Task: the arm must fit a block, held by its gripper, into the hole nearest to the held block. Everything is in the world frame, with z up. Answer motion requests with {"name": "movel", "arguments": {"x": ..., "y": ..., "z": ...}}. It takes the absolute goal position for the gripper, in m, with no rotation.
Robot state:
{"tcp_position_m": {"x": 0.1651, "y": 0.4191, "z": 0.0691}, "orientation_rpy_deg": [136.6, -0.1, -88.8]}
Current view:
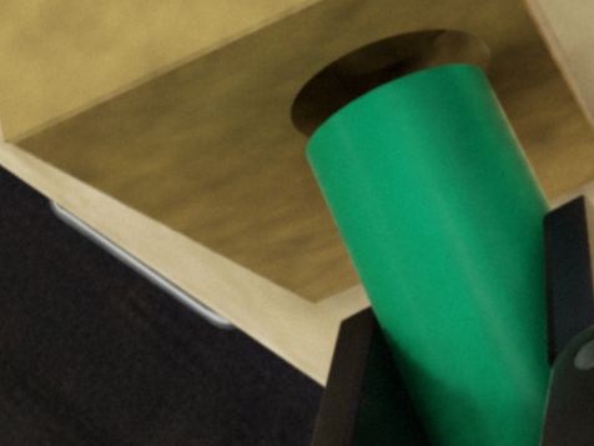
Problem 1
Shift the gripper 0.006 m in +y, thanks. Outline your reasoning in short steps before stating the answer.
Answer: Now at {"x": 0.1651, "y": 0.4191, "z": 0.0691}
Move by {"x": 0.0000, "y": 0.0060, "z": 0.0000}
x: 0.1651 + 0.0000 = 0.1651
y: 0.4191 + 0.0060 = 0.4251
z: 0.0691 + 0.0000 = 0.0691
Final answer: {"name": "movel", "arguments": {"x": 0.1651, "y": 0.4251, "z": 0.0691}}
